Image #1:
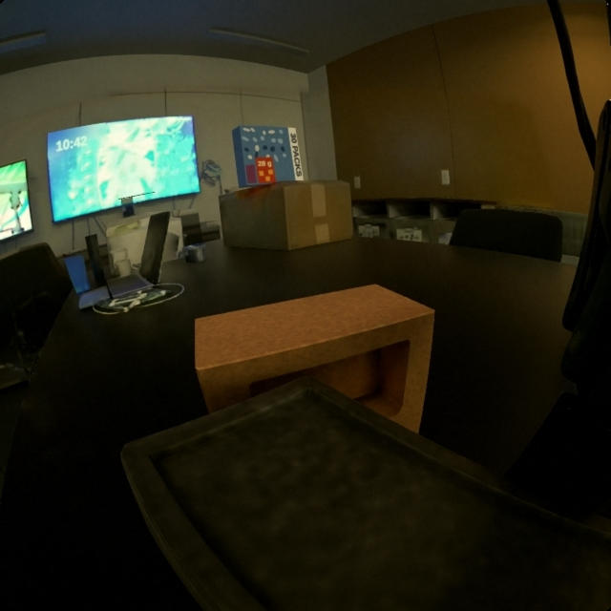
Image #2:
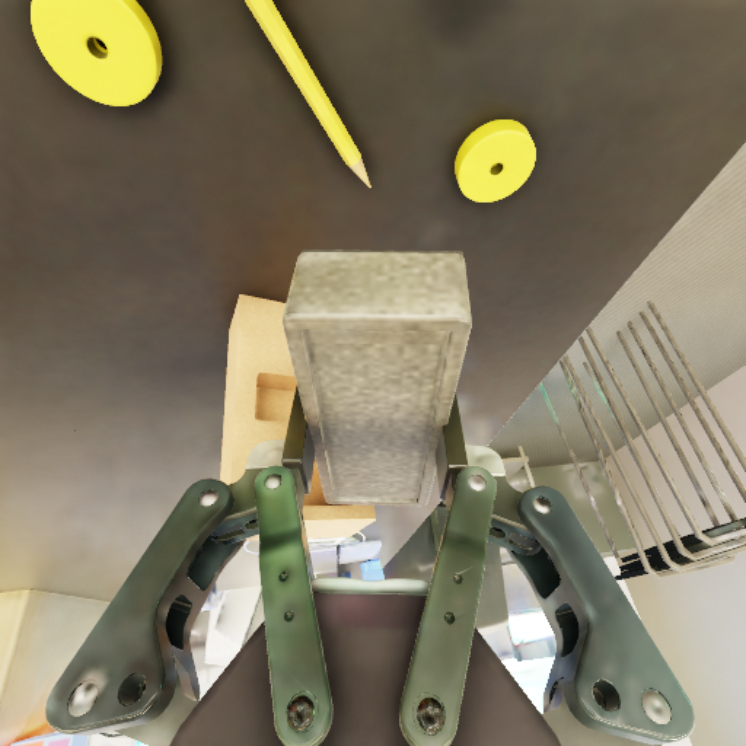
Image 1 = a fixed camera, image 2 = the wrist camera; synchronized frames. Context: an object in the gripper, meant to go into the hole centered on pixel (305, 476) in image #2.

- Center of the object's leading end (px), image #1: (229, 452)
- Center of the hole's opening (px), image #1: (338, 402)
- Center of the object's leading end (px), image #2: (377, 478)
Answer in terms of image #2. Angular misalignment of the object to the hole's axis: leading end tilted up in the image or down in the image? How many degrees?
Down, 1°
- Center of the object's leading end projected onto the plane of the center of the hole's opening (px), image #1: (222, 419)
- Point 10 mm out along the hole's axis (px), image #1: (354, 422)
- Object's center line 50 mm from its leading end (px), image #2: (377, 429)
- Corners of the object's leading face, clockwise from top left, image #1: (113, 443), (307, 372), (299, 451), (149, 527)
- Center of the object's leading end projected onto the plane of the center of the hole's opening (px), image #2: (367, 487)
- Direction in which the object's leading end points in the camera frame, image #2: [0.01, 0.60, 0.80]
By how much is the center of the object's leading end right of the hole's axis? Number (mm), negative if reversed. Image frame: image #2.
34
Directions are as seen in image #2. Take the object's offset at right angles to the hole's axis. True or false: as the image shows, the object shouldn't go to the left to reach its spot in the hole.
False
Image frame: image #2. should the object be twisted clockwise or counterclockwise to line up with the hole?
counterclockwise
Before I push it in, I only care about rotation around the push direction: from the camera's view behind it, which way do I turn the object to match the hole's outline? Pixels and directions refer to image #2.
Counterclockwise
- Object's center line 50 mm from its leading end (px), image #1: (417, 596)
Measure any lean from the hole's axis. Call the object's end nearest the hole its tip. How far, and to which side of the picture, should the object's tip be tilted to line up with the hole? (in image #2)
26° to the left
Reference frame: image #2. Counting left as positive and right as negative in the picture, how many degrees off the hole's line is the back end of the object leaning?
26°
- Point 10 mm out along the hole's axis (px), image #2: (311, 469)
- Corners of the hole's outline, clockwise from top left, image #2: (254, 446), (348, 451), (354, 505), (253, 506)
